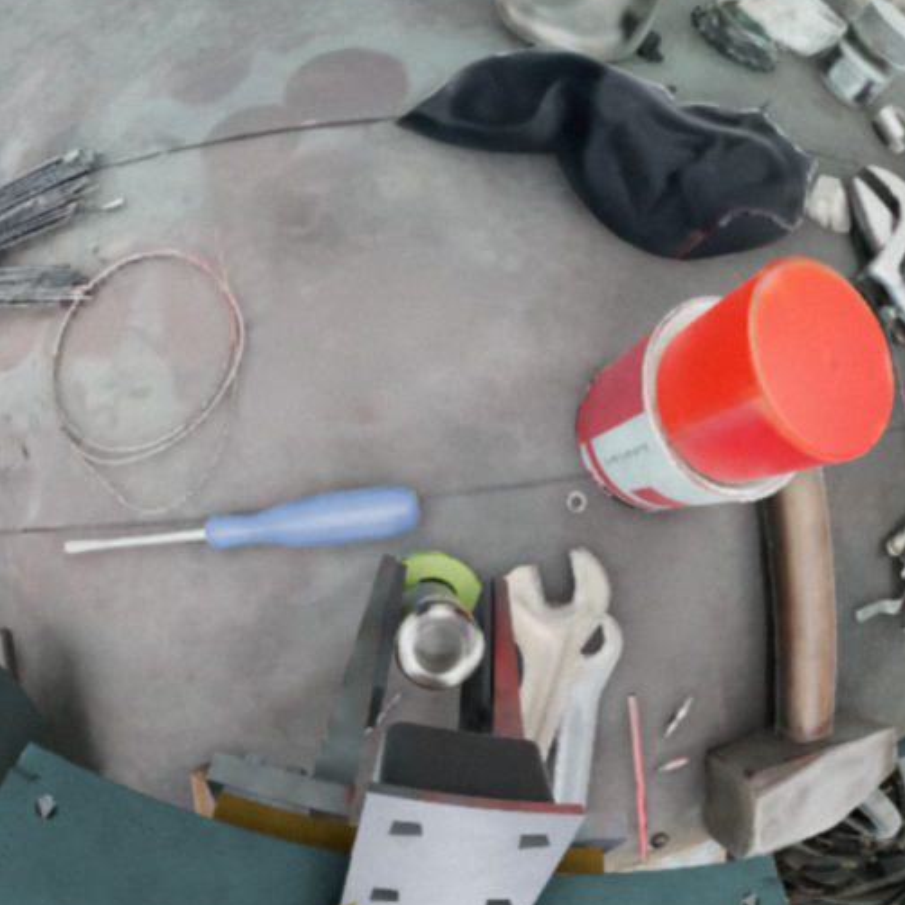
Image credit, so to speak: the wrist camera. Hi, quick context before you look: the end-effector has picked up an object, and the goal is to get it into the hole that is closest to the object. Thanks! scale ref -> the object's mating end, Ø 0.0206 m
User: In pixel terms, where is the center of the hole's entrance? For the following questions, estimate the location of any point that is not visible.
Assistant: (431, 606)

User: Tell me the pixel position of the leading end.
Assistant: (428, 612)

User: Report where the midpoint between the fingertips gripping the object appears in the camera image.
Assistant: (437, 596)

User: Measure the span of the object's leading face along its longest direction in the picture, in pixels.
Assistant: 65 px

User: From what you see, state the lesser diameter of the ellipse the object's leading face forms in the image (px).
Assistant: 61 px

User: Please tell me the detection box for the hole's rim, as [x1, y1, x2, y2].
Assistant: [401, 577, 461, 635]

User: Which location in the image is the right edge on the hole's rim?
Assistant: (461, 606)

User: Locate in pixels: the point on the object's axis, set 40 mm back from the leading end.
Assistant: (439, 644)

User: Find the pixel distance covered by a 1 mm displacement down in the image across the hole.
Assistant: 2.7

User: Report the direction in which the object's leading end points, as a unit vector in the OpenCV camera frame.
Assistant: [-0.12, 0.12, 0.98]

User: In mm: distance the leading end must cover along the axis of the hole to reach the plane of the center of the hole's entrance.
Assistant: Unclear from nearly end-on: about 4 to 24 mm. A side view would settle it.

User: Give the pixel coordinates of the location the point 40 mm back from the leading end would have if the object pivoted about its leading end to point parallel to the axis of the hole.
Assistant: (434, 637)

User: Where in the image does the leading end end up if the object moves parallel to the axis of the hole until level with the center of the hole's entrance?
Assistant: (426, 603)

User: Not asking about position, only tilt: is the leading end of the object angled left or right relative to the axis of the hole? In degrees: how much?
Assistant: Left, 2°

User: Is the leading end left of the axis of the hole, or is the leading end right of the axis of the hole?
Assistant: Left

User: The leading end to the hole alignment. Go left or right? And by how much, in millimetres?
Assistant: Right, 2 mm

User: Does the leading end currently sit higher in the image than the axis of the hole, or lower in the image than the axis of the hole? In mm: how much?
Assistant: Higher, 1 mm

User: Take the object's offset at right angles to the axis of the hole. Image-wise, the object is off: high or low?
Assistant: High

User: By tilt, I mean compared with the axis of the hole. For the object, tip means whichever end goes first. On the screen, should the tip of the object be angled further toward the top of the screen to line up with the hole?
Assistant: No

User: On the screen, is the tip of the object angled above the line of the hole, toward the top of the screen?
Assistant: Yes

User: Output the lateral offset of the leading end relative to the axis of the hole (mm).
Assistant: 2 mm

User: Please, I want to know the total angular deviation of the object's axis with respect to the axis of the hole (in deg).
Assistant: 3°
